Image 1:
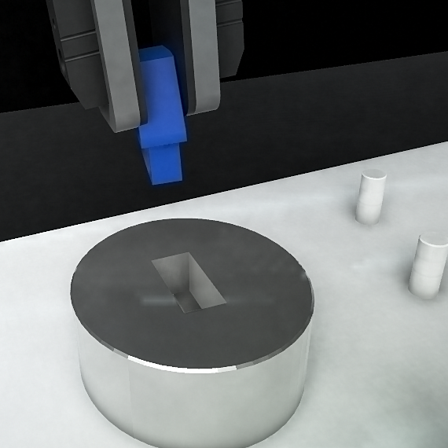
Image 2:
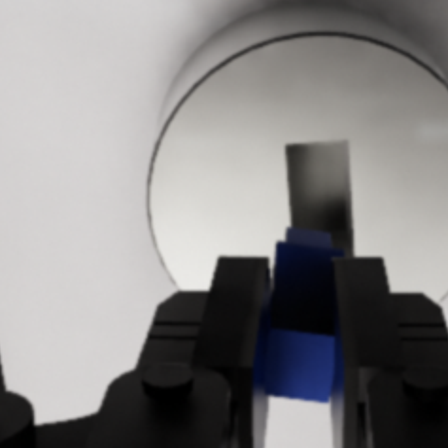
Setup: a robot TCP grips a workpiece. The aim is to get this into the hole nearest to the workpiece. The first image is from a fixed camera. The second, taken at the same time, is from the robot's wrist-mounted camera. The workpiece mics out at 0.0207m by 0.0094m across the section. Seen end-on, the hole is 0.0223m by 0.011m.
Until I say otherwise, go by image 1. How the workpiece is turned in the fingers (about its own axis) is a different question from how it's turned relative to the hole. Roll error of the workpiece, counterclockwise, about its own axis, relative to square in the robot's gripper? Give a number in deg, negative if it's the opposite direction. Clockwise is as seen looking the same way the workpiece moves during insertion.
-8
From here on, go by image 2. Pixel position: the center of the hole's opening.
(320, 202)
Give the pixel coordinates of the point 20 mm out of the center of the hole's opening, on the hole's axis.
(330, 246)
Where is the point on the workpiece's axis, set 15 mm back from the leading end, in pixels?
(299, 329)
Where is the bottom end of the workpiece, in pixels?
(299, 286)
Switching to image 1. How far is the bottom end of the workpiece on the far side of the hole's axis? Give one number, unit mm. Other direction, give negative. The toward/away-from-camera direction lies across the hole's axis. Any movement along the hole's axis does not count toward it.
-2
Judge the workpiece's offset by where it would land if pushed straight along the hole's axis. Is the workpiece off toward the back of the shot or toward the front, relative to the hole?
Toward the front
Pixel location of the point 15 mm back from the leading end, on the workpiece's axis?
(153, 103)
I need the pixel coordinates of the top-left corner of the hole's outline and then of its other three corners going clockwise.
(151, 260), (188, 251), (227, 302), (184, 313)
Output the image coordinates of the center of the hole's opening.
(186, 280)
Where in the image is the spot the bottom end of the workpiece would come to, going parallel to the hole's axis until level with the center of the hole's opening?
(164, 284)
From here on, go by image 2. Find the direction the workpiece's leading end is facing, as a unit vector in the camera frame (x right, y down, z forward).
[-0.04, -0.33, 0.94]
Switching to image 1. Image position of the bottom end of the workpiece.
(160, 164)
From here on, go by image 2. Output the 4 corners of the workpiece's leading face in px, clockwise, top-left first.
(286, 226), (330, 232), (312, 343), (269, 338)
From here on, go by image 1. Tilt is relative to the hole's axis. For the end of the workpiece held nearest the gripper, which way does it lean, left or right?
left
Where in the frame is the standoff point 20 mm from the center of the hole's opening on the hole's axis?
(185, 214)
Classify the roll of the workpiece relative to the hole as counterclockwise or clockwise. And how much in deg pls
12° clockwise
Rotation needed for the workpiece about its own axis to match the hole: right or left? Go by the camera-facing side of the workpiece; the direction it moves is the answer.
right
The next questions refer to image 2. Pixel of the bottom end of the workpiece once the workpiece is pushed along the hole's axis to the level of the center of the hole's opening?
(287, 203)
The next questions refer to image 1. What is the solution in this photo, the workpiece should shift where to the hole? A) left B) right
B
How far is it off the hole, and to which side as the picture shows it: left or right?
6 mm to the left
